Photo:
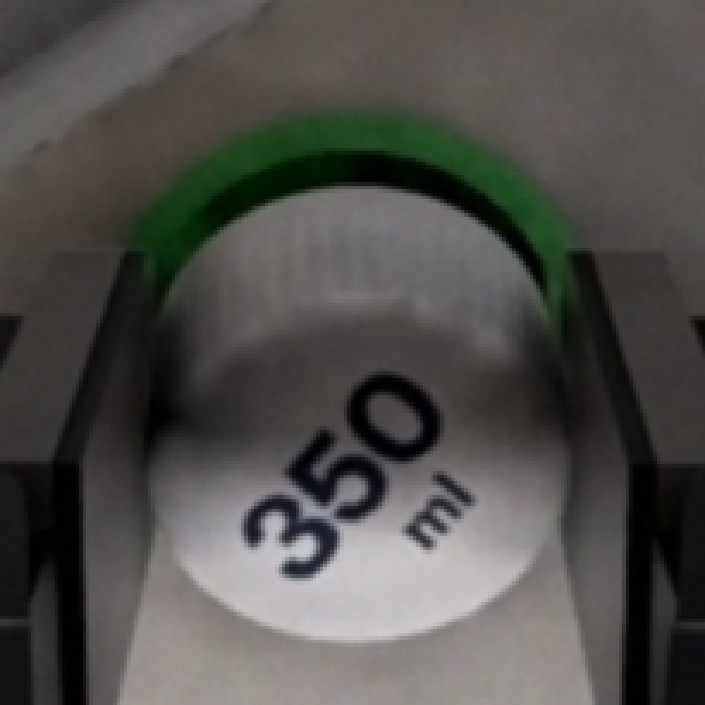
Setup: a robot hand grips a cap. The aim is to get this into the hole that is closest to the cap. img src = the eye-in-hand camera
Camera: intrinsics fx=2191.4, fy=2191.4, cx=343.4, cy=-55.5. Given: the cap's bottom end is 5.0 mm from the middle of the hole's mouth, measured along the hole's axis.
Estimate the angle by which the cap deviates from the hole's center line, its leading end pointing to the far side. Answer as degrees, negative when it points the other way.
-11

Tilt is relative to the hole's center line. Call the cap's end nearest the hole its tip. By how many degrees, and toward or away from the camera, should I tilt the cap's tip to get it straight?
11 degrees, away from the camera.

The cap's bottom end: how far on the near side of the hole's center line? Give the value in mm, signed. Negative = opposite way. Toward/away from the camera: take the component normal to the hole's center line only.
2.0

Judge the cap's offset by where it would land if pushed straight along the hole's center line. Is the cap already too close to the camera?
Yes
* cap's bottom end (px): [351, 357]
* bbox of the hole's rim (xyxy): [134, 150, 561, 547]
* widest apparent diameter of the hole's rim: 427 px
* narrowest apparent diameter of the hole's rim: 393 px
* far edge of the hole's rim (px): [367, 546]
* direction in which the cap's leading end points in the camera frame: [-0.04, -0.41, 0.91]
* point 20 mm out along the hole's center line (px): [360, 477]
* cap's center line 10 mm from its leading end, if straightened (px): [357, 418]
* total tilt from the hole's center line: 11°
